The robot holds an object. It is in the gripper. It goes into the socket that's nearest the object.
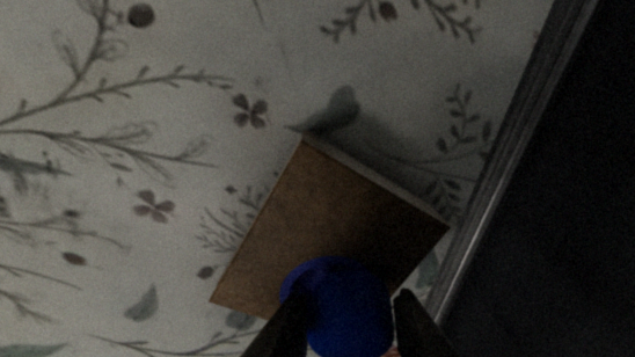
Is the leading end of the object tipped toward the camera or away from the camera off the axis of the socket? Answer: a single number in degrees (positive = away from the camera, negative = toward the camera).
-4

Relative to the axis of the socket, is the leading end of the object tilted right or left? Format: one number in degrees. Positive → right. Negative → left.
7

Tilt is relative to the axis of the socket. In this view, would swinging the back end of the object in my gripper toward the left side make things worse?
Yes

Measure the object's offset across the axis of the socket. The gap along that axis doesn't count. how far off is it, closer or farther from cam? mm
closer, 2.3 mm

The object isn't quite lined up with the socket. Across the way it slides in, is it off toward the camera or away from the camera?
toward
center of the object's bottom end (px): (351, 297)
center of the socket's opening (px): (329, 295)
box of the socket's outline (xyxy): [289, 263, 367, 322]
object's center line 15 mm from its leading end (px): (350, 335)
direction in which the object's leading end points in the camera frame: [-0.01, -0.47, 0.88]
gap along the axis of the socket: 5.1 mm
